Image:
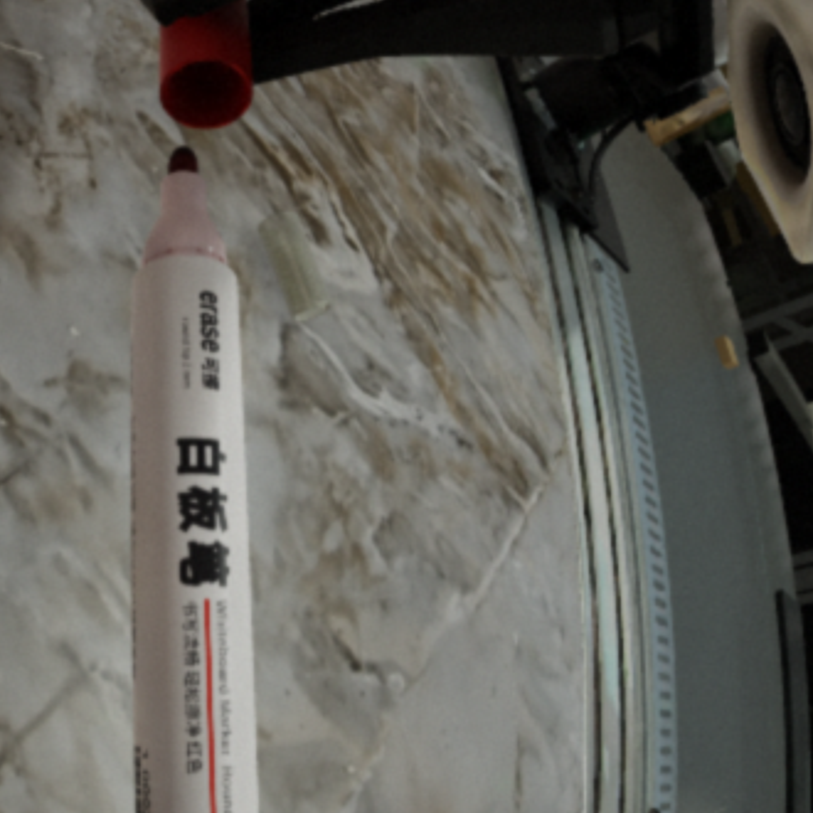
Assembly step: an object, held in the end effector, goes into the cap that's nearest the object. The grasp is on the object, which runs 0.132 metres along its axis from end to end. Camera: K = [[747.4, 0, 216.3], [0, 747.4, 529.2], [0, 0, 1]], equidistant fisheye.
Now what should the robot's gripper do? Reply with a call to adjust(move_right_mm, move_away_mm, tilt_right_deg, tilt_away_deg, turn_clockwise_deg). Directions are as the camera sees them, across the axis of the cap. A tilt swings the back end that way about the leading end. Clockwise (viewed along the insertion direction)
adjust(4.0, -5.8, 0, -10, 0)
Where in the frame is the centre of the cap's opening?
[206, 94]
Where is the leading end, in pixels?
[183, 147]
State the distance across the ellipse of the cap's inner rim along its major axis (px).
81 px
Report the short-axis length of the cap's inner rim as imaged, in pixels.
63 px
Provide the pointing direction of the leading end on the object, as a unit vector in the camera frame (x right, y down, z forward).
[-0.03, -0.98, 0.20]
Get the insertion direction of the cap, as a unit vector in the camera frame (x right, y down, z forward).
[-0.03, -0.93, 0.37]
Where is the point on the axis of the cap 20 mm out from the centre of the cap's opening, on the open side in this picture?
[209, 169]
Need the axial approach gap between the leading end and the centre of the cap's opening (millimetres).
7.4 mm
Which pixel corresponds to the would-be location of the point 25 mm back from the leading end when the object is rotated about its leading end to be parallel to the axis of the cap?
[184, 255]
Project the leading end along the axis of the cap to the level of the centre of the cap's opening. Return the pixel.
[182, 122]
